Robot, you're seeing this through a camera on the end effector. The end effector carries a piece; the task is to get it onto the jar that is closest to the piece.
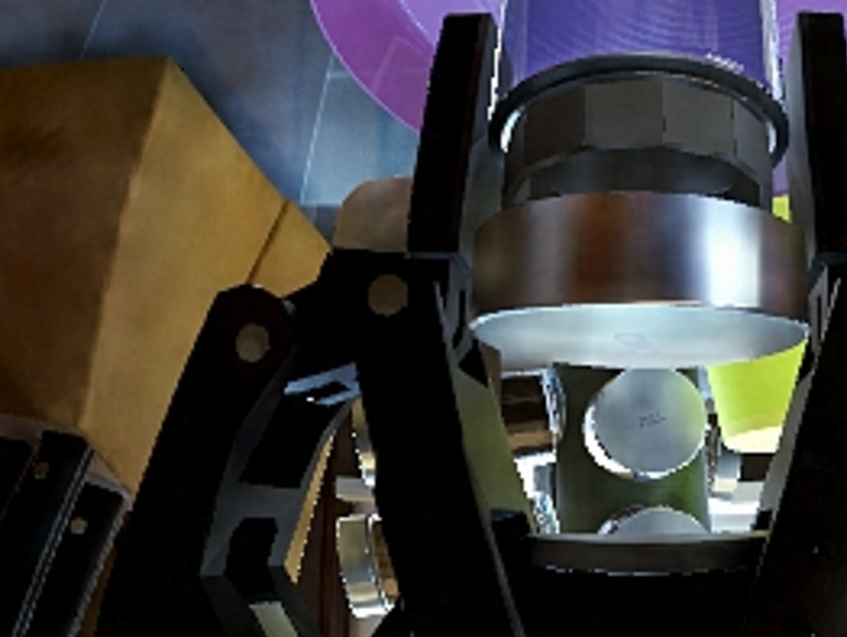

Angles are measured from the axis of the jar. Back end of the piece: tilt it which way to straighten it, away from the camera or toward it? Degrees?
Toward the camera, 7°
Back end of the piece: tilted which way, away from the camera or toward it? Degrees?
Away from the camera, 7°
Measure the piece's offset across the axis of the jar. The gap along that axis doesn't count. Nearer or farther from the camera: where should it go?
farther
